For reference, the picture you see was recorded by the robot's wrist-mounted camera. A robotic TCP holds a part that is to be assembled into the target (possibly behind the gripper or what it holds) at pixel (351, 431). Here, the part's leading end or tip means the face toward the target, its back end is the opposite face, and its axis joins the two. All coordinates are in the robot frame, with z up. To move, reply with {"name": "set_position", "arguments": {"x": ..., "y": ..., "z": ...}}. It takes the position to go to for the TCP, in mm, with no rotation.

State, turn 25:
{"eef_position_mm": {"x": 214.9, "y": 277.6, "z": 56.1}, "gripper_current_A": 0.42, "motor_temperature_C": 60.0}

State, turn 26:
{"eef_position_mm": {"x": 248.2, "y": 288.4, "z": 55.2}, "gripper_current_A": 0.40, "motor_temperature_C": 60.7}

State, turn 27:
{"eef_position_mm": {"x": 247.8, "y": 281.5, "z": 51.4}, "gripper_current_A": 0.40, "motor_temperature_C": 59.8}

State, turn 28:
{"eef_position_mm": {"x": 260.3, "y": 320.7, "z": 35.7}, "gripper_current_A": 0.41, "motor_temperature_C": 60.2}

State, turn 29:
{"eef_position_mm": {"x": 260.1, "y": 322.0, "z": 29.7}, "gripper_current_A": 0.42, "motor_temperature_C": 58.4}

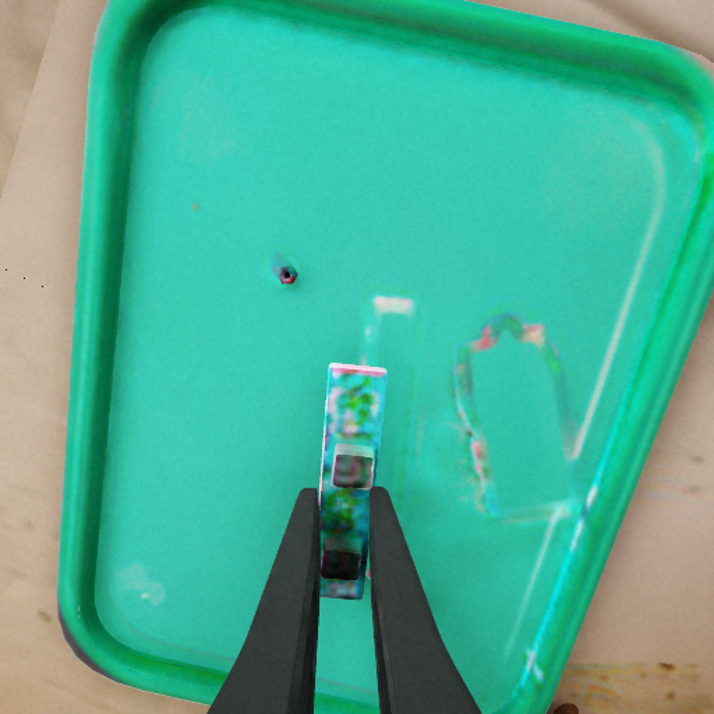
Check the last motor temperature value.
58.4 C

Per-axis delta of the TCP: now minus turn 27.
{"x": 12.3, "y": 40.5, "z": -21.7}

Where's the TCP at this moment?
{"x": 260.1, "y": 322.0, "z": 29.7}
